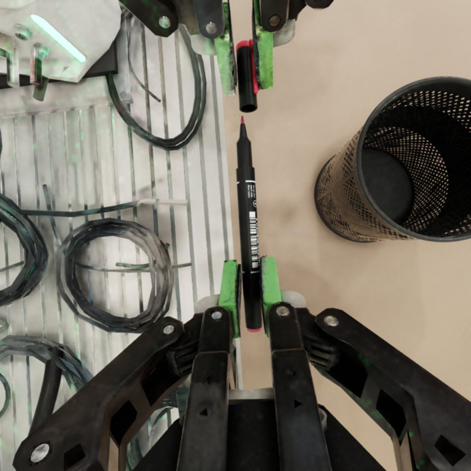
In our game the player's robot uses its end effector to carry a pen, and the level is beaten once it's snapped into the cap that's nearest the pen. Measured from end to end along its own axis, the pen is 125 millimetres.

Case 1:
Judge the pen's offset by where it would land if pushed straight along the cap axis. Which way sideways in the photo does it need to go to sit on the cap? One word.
right
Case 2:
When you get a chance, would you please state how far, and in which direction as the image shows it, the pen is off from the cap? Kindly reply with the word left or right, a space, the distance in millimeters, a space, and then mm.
left 4 mm
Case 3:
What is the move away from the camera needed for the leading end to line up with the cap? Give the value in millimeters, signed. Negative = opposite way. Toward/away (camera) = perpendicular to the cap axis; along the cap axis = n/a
4
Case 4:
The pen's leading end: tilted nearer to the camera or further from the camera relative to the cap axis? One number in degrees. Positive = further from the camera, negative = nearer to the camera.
-1
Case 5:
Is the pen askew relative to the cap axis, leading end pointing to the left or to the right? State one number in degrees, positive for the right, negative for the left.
0
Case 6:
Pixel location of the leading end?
(242, 115)
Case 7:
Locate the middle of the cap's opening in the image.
(248, 108)
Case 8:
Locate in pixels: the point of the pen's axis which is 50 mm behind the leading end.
(247, 201)
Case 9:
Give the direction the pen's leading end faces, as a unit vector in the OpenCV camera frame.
[-0.06, -1.00, 0.00]
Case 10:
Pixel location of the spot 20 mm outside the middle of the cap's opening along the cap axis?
(250, 141)
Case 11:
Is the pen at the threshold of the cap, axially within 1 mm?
No
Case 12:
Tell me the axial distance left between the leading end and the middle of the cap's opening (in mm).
6 mm
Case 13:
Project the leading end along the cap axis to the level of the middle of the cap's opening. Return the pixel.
(241, 105)
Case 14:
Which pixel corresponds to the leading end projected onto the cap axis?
(249, 118)
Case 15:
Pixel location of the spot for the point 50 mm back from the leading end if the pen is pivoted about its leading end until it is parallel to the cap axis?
(247, 201)
